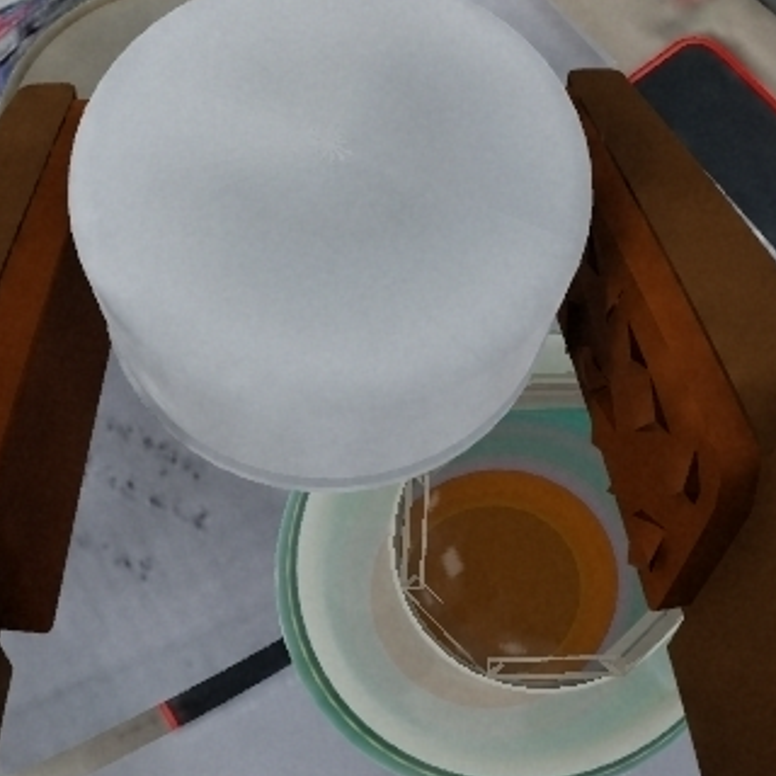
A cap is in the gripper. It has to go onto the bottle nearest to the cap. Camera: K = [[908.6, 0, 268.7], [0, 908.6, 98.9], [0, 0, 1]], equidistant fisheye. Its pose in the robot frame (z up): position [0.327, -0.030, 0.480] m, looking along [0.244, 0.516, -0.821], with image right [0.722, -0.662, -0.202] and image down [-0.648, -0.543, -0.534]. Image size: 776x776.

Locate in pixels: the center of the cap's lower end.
(329,277)
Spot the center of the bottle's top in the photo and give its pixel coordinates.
(562,523)
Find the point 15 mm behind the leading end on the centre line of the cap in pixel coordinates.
(330,154)
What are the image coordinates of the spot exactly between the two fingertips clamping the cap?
(324,162)
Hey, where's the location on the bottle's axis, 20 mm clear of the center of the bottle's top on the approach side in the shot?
(600,484)
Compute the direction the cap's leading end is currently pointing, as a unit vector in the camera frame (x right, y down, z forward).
[0.05, 0.61, 0.79]
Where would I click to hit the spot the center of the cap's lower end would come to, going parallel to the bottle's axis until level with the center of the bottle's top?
(349,328)
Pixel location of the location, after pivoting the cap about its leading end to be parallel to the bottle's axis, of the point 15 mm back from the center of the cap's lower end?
(288,175)
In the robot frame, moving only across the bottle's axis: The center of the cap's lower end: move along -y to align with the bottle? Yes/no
yes
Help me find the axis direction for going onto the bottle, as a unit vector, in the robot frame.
[0.00, 0.00, -1.00]
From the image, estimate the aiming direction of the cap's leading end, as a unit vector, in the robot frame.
[-0.17, 0.05, -0.99]
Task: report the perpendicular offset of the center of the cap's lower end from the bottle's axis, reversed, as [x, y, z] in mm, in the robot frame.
[-0.3, -22.7, 0.0]
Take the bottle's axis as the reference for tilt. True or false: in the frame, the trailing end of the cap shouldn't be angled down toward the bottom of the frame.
False
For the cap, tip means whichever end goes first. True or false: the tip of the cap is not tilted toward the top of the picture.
True
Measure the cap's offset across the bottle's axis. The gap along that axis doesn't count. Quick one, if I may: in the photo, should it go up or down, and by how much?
Down, 17 mm
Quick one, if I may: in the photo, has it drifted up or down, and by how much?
Up, 17 mm
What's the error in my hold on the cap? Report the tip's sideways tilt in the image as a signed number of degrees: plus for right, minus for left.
-9°
